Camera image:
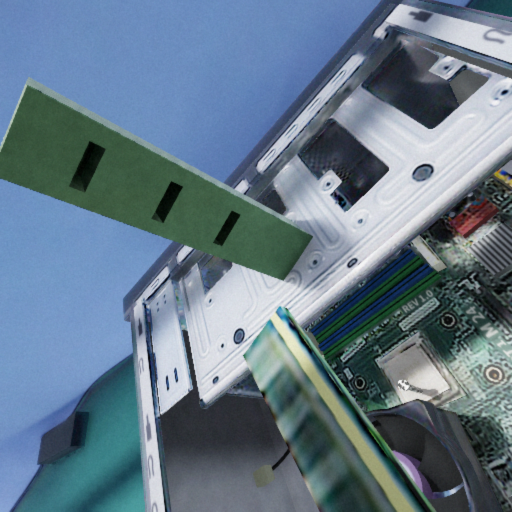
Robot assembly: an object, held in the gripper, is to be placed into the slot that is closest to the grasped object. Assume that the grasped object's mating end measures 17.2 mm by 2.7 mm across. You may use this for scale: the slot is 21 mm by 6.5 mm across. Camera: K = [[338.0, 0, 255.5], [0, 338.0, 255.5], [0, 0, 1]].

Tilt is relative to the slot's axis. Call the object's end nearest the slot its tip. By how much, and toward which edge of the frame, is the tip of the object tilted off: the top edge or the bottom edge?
1.5° toward the top edge
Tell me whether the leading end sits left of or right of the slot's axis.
left
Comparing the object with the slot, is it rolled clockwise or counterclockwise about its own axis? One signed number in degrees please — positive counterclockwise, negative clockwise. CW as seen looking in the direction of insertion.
-0.7
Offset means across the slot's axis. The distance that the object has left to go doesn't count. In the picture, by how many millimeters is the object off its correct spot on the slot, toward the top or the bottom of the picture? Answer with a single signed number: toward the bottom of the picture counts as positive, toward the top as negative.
-3.9 mm
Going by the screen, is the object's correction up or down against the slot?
The correction is down on the screen.
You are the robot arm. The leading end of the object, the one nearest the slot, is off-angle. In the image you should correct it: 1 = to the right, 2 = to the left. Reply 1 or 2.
2
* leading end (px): (264, 331)
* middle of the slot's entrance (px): (167, 202)
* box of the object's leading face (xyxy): [242, 305, 287, 356]
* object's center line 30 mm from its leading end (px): (330, 440)
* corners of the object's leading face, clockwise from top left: (279, 305), (287, 308), (250, 356), (242, 354)
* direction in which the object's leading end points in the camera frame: [-0.40, -0.52, 0.76]
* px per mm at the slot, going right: 2.1
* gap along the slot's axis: 101.1 mm
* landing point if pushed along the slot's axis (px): (161, 196)
